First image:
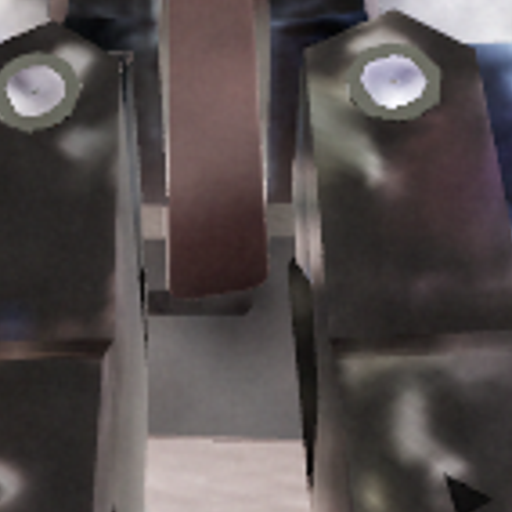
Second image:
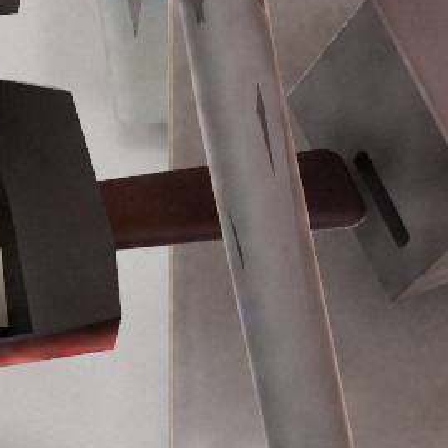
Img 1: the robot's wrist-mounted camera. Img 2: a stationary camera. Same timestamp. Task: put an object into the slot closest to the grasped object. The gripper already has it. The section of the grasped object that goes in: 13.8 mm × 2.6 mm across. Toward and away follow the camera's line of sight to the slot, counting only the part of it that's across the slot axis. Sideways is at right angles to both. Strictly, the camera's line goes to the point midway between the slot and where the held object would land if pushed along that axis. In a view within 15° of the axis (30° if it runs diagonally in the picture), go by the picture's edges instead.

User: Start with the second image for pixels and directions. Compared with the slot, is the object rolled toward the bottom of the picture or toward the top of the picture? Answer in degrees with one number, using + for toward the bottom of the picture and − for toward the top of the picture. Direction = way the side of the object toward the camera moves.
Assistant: -16
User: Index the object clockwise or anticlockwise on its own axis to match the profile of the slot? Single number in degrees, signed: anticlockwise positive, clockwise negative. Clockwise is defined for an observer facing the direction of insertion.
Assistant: -16
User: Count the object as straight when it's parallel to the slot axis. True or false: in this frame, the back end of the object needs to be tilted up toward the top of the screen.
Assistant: False
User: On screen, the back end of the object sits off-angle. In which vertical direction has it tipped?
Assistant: Up
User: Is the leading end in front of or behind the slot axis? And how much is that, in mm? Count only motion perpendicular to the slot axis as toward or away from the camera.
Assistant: behind, 1.6 mm
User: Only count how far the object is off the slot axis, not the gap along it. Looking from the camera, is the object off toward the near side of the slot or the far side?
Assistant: Far side
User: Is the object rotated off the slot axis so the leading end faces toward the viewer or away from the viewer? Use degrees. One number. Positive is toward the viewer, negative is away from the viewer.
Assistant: 6
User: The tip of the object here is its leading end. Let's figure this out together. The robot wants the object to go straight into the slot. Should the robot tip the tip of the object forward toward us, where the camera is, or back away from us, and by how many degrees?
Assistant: Back away from us, 6 degrees.
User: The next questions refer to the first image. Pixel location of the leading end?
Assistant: [218, 288]
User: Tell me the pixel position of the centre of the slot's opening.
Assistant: [197, 302]
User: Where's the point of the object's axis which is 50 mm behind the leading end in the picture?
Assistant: [209, 60]
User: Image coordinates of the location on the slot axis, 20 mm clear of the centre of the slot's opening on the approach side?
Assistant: [161, 231]
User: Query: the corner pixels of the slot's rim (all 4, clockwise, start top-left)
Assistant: [147, 289], [253, 289], [250, 315], [143, 314]
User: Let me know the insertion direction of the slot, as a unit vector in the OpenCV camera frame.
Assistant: [0.31, 0.49, 0.81]
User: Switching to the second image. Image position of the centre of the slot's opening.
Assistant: [381, 198]
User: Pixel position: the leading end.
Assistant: [354, 185]
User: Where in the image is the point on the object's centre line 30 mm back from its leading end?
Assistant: [159, 209]
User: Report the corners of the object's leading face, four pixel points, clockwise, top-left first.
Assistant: [339, 146], [373, 212], [368, 224], [335, 158]
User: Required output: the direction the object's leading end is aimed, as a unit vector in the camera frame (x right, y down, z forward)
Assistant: [0.91, -0.14, 0.39]
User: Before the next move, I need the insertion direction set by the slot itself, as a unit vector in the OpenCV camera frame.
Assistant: [0.82, -0.29, 0.49]
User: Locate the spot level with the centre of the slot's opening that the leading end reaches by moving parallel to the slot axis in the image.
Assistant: [369, 180]
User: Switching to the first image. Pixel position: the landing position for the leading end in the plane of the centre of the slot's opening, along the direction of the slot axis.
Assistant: [222, 297]
